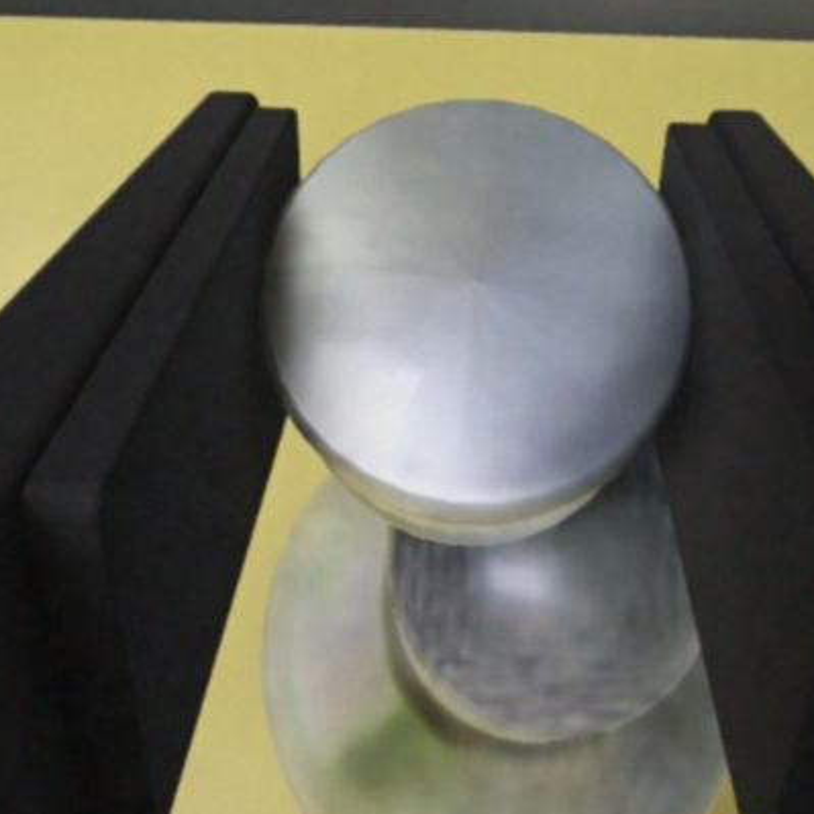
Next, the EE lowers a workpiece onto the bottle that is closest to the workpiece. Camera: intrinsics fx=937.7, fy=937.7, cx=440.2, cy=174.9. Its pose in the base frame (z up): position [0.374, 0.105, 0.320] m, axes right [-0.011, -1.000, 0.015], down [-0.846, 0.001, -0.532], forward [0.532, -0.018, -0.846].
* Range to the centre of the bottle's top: 8.3 cm

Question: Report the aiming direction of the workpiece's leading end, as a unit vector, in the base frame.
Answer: [0.11, -0.03, -0.99]
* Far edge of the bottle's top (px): [587, 391]

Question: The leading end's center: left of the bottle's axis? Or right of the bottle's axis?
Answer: Left

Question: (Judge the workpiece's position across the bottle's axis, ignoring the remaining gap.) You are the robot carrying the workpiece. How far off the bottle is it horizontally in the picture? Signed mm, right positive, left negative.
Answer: -10.4 mm

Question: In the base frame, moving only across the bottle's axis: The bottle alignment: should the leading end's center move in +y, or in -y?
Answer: -y

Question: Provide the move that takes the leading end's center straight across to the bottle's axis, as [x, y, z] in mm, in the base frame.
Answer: [-13.8, -6.4, 0.0]
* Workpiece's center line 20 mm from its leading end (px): [475, 293]

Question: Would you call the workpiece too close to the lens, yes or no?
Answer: No

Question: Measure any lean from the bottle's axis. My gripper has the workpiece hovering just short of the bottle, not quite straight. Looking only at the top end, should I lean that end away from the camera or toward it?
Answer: Away from the camera.

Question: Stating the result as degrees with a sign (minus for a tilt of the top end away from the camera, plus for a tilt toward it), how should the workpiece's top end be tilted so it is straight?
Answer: -7°

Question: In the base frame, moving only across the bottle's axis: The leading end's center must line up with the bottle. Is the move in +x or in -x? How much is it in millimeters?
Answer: -x, 13.8 mm
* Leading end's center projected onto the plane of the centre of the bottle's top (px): [468, 382]
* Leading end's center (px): [470, 366]
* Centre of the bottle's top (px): [551, 544]
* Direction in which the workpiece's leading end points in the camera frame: [0.01, 0.43, 0.90]
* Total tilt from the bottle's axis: 7 degrees
